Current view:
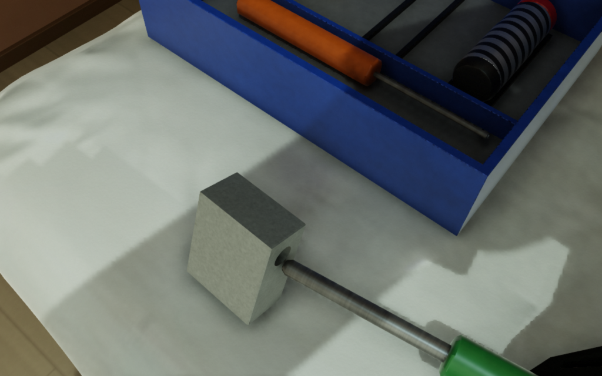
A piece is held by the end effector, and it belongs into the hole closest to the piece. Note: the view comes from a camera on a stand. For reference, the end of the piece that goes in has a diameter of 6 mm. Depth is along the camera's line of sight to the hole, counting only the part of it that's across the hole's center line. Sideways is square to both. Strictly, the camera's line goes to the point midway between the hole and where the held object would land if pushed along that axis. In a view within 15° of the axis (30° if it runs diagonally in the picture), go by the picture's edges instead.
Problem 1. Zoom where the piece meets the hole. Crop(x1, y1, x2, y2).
crop(260, 210, 390, 340)
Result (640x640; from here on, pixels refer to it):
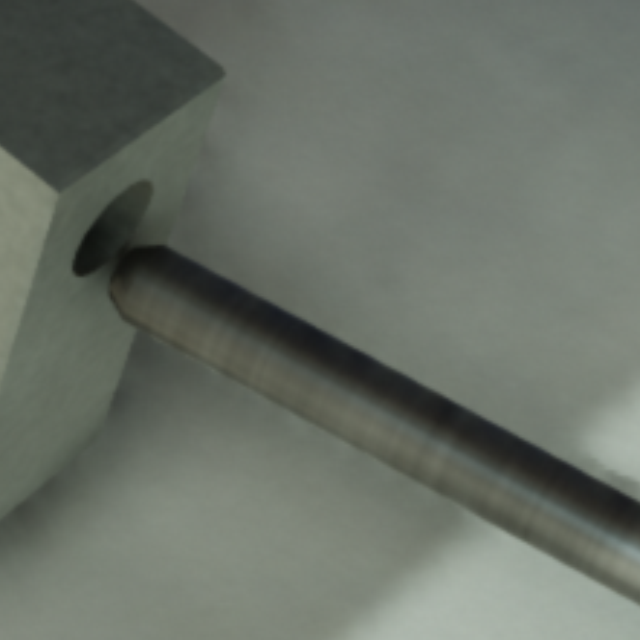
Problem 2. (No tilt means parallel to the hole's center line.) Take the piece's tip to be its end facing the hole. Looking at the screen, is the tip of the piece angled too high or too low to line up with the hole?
Too low
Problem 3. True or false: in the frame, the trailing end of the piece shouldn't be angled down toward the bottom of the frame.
False
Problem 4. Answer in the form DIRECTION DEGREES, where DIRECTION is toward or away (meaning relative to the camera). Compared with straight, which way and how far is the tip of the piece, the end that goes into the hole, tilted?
toward 5
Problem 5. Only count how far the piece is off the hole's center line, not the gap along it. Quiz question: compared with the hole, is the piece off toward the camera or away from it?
Away from it
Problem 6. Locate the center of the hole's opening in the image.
(113, 228)
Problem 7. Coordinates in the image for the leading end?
(119, 269)
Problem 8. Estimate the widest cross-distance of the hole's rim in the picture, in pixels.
120 px
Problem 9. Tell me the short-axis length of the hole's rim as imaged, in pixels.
38 px
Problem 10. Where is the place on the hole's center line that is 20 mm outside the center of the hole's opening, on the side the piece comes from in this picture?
(339, 409)
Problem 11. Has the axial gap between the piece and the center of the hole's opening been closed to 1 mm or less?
yes
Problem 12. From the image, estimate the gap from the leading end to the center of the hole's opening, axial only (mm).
0.5 mm
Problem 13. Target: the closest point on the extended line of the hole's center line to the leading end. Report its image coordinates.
(119, 233)
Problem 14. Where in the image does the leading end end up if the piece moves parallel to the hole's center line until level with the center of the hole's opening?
(114, 265)
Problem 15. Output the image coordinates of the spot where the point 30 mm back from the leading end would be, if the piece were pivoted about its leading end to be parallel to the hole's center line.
(458, 542)
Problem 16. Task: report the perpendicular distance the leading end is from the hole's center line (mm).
5.6 mm
